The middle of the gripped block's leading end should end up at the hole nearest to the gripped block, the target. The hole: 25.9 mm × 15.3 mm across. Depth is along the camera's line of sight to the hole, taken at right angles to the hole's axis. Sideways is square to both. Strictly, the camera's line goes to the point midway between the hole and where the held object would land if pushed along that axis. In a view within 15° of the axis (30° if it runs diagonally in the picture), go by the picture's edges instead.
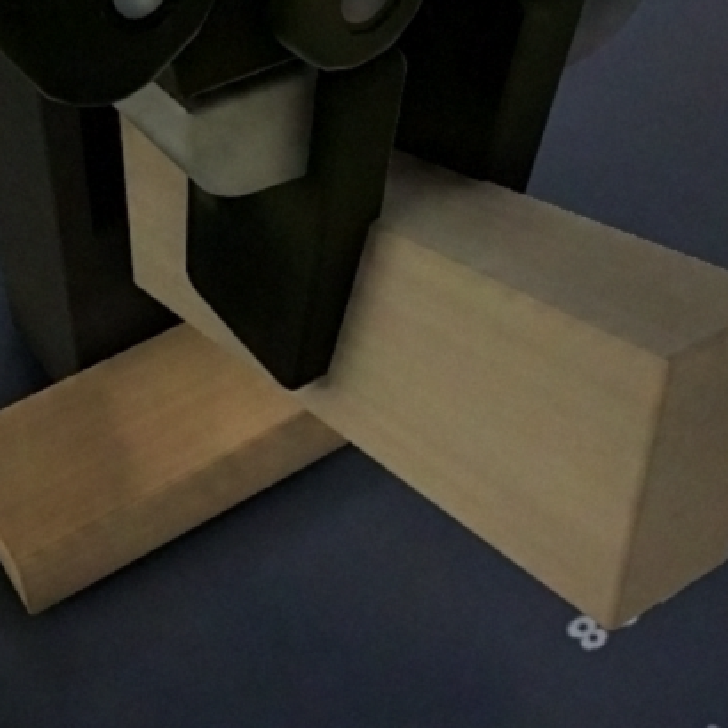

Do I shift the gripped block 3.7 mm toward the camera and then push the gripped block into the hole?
No. Swing the gripped block's back end 9° down in the image and 12° away from the camera, pivoting on its leading end. Roll it 7° counterclockwise, as seen from its back end. Then make that move, and slide it straight in.
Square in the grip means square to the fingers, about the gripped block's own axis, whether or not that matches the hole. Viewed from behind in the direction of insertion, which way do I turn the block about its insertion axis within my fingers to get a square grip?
Anticlockwise
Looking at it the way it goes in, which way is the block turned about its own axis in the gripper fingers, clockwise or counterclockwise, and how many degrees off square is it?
5° clockwise
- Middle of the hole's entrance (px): x=135, y=146
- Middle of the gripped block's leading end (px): x=173, y=183
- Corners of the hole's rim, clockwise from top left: x=75, y=81, x=181, y=41, x=185, y=201, x=93, y=241
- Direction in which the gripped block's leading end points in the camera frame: [-0.49, -0.40, 0.78]
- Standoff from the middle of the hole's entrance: 6.1 mm
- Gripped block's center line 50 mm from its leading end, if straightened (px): x=436, y=435
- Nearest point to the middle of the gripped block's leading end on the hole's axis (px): x=159, y=169
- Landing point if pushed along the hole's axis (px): x=148, y=160
